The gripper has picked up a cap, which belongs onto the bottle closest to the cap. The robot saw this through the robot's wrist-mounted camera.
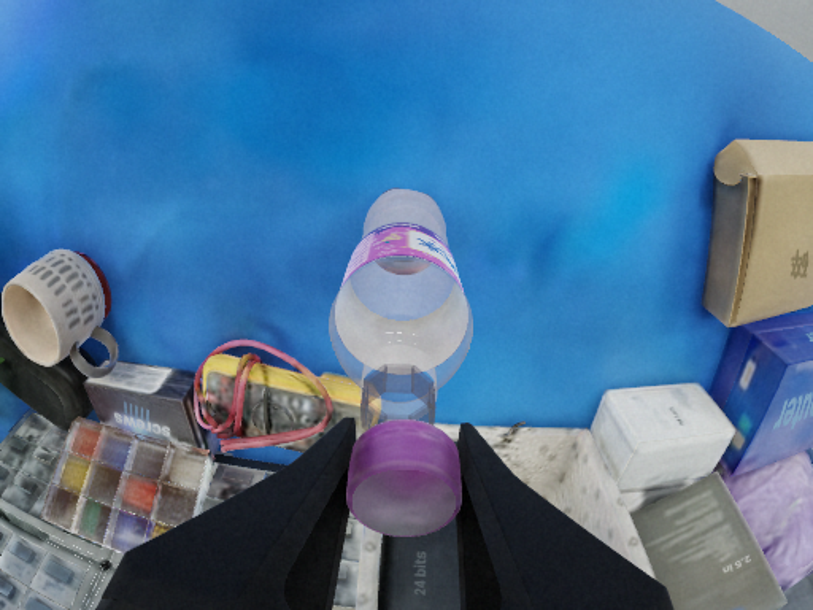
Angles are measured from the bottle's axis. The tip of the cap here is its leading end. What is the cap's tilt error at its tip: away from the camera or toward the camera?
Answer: The tip is off by 6° away from the camera.

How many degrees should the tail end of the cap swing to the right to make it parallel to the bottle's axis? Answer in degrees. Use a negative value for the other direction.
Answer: 1
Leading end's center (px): [404, 460]
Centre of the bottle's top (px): [397, 418]
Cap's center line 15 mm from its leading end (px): [404, 499]
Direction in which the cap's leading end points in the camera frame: [0.01, -0.36, 0.93]
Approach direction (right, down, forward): [0.00, -0.45, 0.89]
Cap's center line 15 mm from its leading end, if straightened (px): [404, 503]
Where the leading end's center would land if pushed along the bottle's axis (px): [405, 419]
